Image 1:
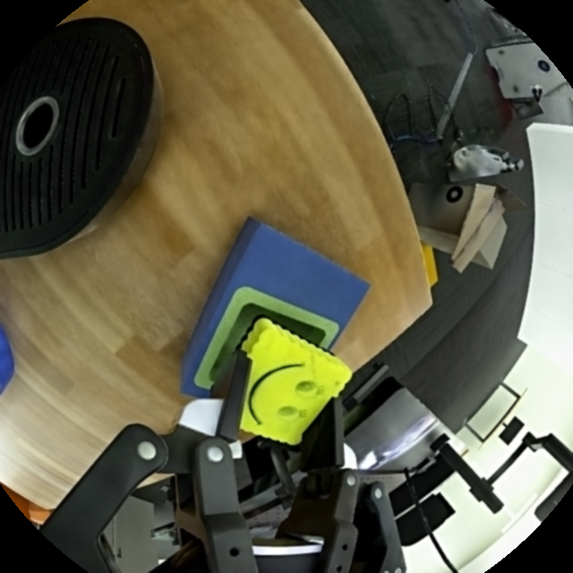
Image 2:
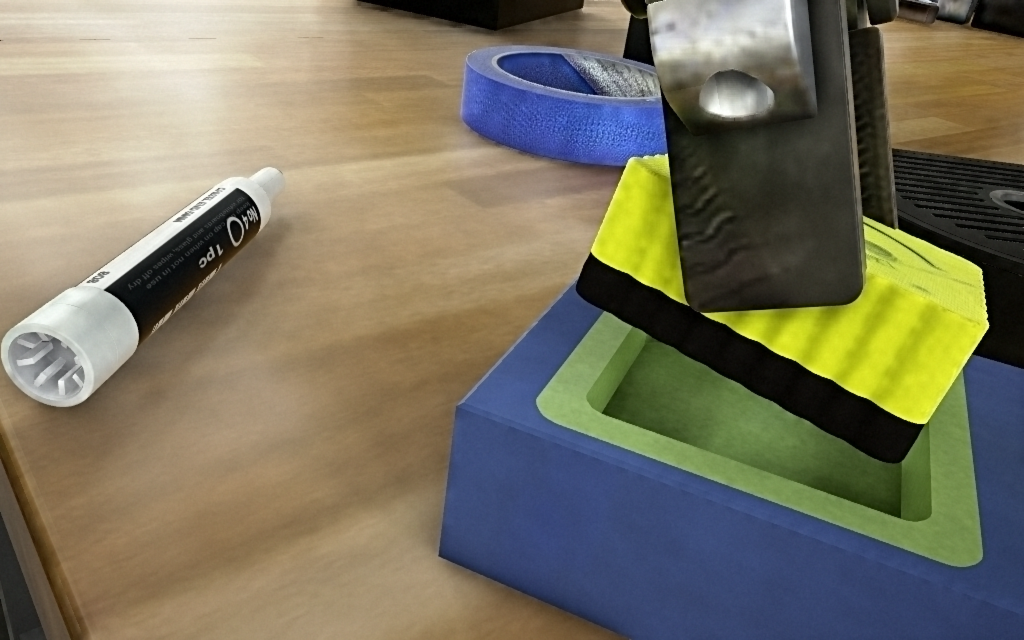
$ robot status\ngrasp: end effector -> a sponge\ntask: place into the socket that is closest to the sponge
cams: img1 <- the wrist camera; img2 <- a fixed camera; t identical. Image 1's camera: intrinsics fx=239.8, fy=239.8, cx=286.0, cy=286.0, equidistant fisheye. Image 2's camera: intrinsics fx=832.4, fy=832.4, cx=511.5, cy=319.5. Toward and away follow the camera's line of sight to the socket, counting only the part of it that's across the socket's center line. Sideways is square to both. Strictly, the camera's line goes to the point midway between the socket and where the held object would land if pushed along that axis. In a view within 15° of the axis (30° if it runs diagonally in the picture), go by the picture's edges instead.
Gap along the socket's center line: 9.2 mm
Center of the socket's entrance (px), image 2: (769, 382)

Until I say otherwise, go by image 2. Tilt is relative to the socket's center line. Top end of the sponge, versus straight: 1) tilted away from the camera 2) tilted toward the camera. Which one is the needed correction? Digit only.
2

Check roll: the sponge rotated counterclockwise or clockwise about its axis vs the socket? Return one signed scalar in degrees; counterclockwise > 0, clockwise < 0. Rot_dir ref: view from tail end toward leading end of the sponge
-7

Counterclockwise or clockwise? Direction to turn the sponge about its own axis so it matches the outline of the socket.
Counterclockwise
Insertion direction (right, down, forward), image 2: [-0.13, 0.87, 0.48]
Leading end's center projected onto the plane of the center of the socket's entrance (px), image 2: (743, 382)
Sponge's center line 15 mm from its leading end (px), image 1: (280, 390)

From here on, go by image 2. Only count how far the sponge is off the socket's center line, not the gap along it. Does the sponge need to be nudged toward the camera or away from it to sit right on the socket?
Away from it

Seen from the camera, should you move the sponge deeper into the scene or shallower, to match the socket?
Deeper
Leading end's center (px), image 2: (758, 335)
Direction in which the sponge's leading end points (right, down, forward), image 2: [-0.34, 0.86, 0.39]
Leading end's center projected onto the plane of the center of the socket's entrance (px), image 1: (269, 363)
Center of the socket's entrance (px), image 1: (267, 357)
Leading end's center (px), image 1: (273, 374)

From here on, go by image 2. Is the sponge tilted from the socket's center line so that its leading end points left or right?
Left

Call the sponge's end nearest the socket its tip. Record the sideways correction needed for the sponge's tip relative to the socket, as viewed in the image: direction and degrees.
Right, 9°

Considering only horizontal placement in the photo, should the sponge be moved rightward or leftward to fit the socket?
It should be moved rightward.
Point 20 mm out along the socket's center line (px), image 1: (278, 382)
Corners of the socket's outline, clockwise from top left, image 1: (245, 300), (328, 331), (284, 396), (205, 380)
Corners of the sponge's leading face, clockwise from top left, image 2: (564, 292), (668, 247), (917, 371), (899, 475)

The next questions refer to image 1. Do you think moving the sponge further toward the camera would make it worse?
No

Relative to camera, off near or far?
Far
